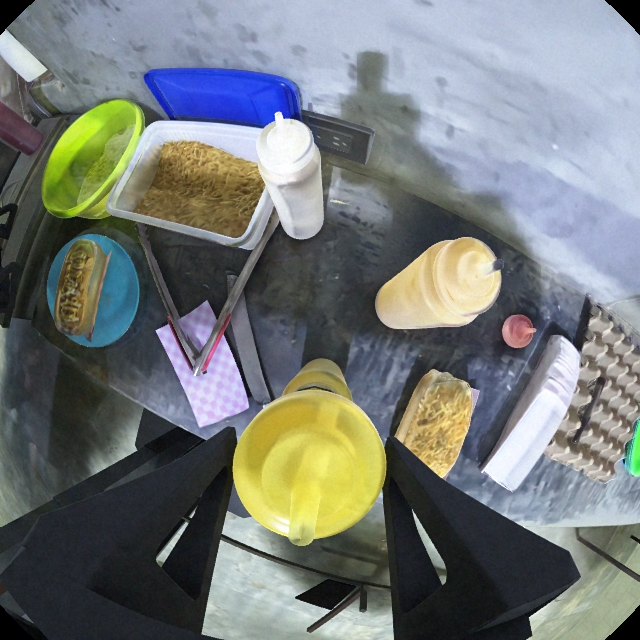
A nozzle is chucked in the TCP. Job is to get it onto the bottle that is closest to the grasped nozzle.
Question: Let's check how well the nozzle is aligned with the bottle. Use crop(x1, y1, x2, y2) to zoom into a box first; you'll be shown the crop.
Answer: crop(120, 300, 450, 630)
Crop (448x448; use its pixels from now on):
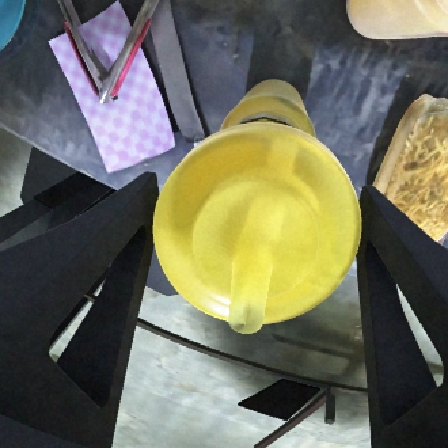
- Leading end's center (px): (258, 217)

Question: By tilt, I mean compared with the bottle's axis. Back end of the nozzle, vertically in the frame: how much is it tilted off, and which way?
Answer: 4°, up

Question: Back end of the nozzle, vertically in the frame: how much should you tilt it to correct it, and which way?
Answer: 4°, down

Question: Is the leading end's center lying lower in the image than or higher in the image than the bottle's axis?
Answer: Higher

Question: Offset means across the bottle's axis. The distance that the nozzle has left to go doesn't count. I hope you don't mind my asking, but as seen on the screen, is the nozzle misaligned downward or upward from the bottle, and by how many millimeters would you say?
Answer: Upward, 14.4 mm

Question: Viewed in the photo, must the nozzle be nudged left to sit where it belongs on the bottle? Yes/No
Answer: Yes

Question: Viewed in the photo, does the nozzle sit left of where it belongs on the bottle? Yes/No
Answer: No

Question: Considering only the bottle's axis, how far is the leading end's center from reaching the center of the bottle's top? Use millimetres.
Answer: Hard to tell from this far: roughly 106 to 130 mm. A closer look would help.
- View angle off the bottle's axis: 16 degrees
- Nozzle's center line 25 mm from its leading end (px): (254, 253)
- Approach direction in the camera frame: [0.03, 0.06, 1.00]
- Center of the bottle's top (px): (264, 160)
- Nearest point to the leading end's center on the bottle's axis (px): (246, 259)
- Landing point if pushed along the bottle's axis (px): (270, 135)
